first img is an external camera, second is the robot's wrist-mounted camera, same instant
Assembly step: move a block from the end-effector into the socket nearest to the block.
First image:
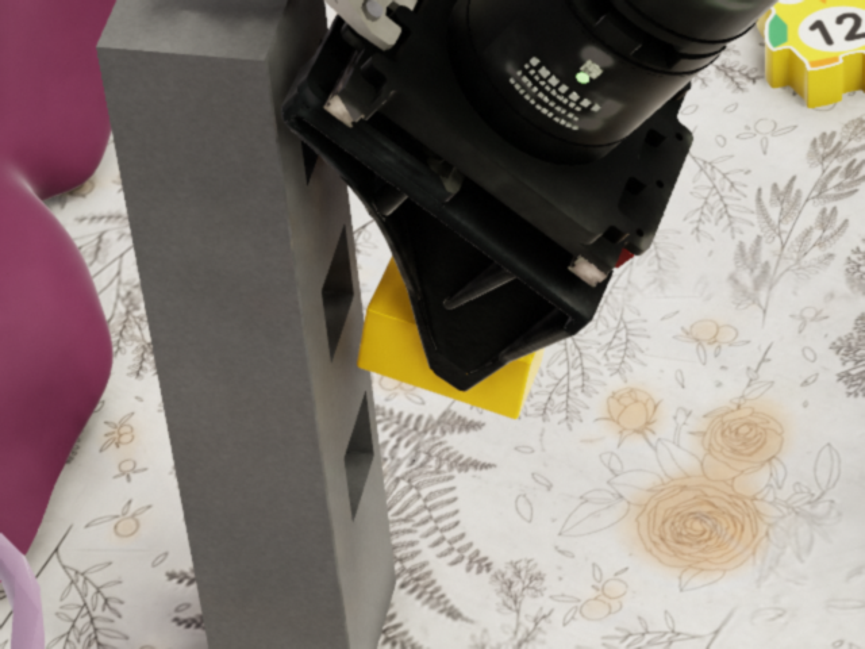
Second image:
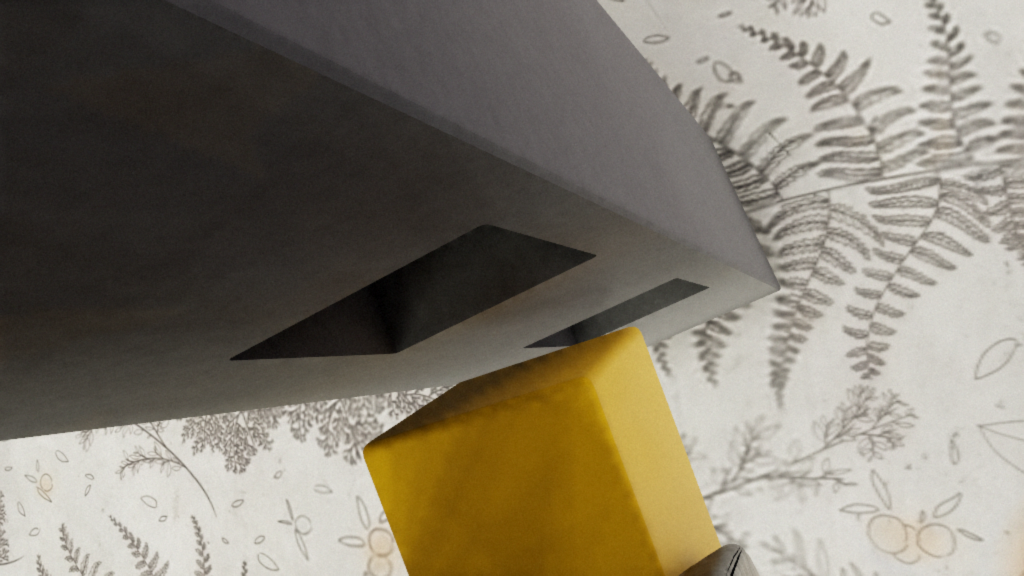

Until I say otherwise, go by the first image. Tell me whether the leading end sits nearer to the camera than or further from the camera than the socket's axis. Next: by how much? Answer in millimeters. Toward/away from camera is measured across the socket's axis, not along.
7 mm further

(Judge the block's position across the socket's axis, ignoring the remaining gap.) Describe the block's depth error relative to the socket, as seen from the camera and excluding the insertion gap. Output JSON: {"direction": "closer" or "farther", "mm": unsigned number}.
{"direction": "farther", "mm": 7}

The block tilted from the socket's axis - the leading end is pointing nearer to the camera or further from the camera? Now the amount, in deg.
5° nearer

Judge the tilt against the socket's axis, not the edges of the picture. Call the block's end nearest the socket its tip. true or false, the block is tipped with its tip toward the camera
true

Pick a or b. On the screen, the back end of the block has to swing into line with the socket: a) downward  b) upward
b

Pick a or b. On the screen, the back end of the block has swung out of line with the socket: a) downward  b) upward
a
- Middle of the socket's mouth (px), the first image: [338, 293]
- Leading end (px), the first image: [374, 309]
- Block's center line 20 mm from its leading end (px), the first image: [439, 330]
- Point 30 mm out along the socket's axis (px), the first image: [439, 303]
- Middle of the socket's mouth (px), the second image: [430, 302]
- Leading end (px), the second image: [509, 379]
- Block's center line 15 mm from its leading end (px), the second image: [558, 509]
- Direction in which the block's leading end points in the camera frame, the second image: [-0.35, -0.94, -0.02]
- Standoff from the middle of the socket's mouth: 10 mm
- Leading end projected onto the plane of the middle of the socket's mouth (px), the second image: [478, 297]
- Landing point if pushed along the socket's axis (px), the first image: [342, 306]
